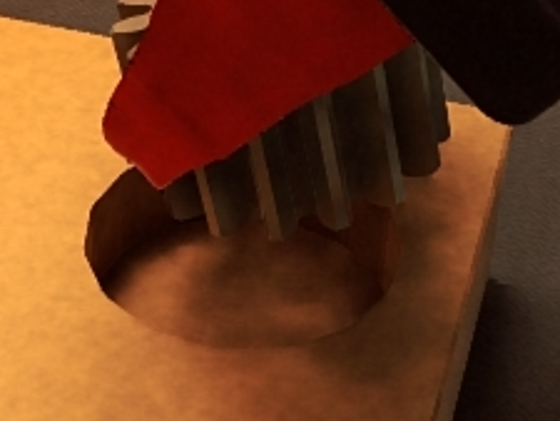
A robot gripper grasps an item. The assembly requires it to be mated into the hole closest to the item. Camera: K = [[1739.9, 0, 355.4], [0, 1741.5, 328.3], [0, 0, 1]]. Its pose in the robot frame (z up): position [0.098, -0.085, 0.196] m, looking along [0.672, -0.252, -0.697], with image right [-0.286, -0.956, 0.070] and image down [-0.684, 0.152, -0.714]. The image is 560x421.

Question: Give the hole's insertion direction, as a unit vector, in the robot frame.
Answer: [0.00, 0.00, -1.00]
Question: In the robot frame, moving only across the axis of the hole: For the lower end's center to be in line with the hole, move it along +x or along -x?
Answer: -x
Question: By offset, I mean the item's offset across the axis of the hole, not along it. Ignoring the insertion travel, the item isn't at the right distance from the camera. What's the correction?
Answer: Bring it closer to the camera.
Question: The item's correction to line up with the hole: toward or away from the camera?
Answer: Toward
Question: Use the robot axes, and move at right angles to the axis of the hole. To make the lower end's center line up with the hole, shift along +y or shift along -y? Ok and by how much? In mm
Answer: 9.6 mm +y
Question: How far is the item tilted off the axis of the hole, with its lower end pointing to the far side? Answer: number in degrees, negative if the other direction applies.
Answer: -7
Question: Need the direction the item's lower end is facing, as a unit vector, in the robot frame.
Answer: [-0.18, -0.18, -0.97]
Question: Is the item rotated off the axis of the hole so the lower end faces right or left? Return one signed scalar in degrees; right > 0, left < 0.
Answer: 13
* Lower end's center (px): [300, 154]
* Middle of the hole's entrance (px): [244, 237]
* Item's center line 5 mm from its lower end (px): [294, 124]
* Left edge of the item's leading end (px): [152, 175]
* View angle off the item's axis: 59°
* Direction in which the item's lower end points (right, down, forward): [0.16, 0.78, 0.60]
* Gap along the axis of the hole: 8.1 mm
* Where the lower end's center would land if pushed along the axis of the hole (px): [298, 198]
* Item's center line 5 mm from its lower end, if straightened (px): [302, 126]
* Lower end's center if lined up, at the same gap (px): [245, 193]
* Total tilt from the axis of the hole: 15°
